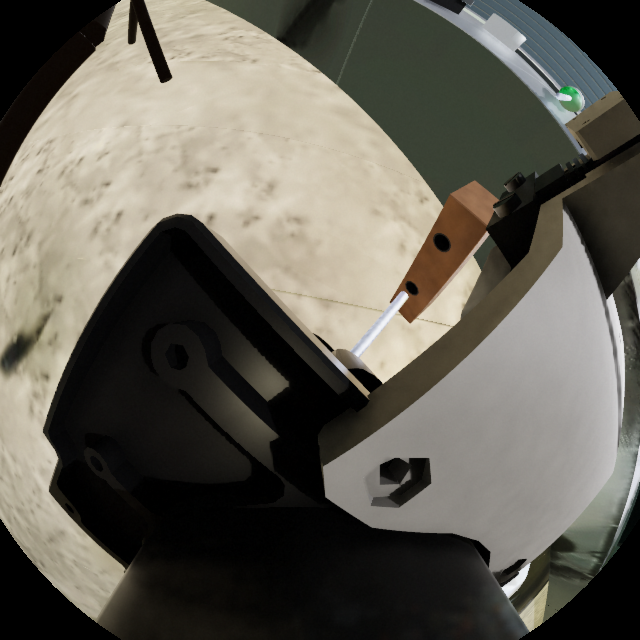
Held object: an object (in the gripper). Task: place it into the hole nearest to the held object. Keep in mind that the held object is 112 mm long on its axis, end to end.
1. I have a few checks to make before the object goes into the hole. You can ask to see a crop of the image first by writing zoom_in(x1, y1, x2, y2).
zoom_in(330, 240, 430, 340)
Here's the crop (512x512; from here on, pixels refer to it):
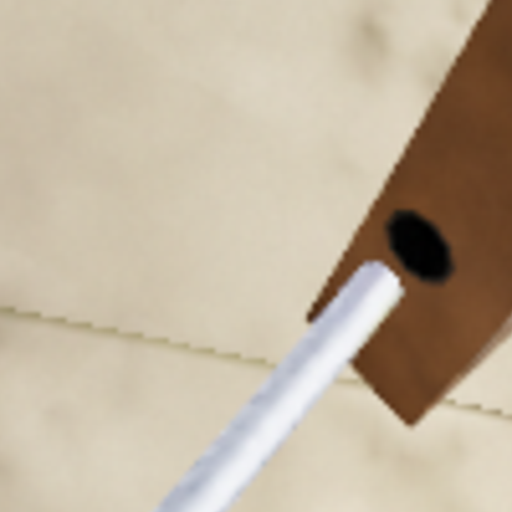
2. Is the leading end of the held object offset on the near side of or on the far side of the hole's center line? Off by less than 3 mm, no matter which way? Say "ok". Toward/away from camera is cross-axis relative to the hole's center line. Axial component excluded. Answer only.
ok
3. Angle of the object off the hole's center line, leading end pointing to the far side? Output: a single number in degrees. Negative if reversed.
5
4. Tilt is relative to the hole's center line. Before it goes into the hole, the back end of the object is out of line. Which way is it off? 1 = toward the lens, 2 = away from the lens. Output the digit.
1
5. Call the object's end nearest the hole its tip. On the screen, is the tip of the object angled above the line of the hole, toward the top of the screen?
Yes
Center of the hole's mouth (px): (419, 247)
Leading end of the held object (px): (381, 280)
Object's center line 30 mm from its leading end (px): (245, 447)
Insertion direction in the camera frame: [0.77, -0.57, 0.29]
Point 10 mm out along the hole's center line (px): (369, 289)
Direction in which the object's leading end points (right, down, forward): [0.66, -0.65, 0.38]
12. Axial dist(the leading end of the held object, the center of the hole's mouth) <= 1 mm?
No
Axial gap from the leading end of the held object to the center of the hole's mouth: 9 mm
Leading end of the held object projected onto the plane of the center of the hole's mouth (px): (425, 243)
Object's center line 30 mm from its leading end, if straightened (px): (209, 423)
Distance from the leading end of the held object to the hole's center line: 2 mm
